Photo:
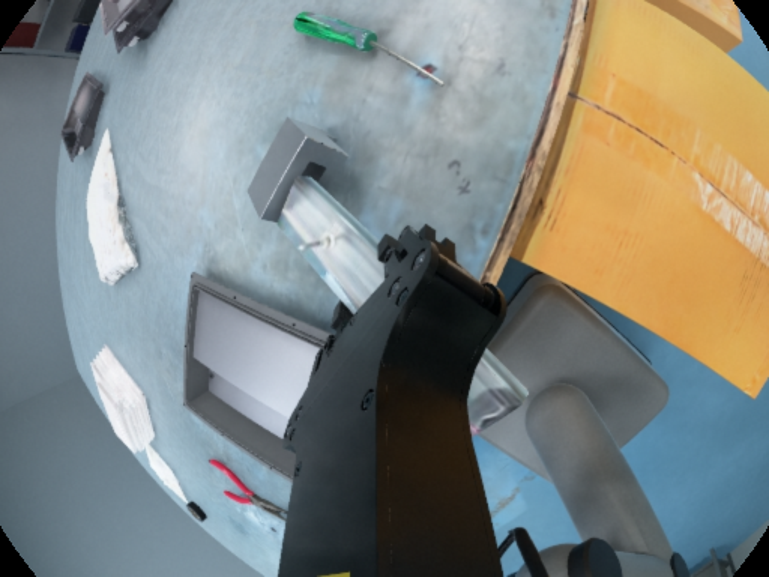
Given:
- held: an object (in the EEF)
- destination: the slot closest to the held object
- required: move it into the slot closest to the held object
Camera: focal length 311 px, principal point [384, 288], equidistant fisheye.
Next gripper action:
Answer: Tilt the object's tail end 7 deg left and 5 deg to the near side, pivoting on its leading end. Turn it 6 deg clockwise, as seen from its tail end. Move the object 9.1 mm right and 1.0 mm to the near side. Then guide it straight in.
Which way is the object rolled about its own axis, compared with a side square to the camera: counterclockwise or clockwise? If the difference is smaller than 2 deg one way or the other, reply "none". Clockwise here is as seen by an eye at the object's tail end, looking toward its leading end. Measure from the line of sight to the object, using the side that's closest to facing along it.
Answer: Counterclockwise
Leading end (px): [293, 200]
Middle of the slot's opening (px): [303, 189]
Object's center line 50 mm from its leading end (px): [338, 248]
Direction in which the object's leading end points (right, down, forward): [-0.64, -0.66, 0.39]
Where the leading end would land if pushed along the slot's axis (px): [291, 198]
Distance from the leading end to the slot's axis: 9.2 mm
